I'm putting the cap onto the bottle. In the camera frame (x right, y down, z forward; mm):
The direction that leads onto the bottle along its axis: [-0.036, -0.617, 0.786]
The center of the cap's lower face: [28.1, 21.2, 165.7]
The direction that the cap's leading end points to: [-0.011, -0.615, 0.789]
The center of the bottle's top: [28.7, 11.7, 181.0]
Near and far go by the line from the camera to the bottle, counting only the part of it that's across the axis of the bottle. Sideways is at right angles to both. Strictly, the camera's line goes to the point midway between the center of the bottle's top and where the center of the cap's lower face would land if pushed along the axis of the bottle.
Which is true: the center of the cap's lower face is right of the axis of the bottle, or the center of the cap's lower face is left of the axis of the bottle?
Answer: Left
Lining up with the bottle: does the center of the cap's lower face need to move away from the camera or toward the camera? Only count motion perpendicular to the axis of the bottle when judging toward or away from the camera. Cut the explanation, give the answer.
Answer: Away
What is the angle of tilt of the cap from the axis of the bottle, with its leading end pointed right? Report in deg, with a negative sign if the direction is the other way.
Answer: 1
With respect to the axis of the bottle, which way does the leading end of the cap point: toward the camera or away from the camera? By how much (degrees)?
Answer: Away, 1 degree
